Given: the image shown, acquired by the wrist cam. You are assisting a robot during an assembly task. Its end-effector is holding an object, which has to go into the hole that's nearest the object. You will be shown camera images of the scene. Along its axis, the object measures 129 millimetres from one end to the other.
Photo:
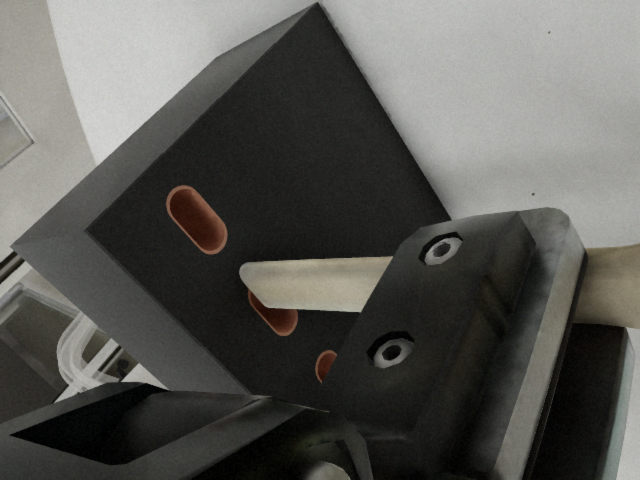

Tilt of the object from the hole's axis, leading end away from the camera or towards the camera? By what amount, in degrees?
0°
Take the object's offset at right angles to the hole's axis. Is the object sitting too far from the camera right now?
No
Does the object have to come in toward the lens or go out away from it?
out
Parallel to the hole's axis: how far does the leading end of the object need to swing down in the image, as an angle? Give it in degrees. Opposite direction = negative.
1
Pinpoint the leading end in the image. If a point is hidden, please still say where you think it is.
(256, 285)
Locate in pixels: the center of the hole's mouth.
(273, 305)
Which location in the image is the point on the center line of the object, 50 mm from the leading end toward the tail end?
(437, 287)
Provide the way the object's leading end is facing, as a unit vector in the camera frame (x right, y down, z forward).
[-0.67, 0.05, 0.74]
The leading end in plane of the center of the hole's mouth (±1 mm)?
Yes
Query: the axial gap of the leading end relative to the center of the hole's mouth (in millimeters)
0.2 mm
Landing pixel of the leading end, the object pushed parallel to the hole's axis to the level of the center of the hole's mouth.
(256, 285)
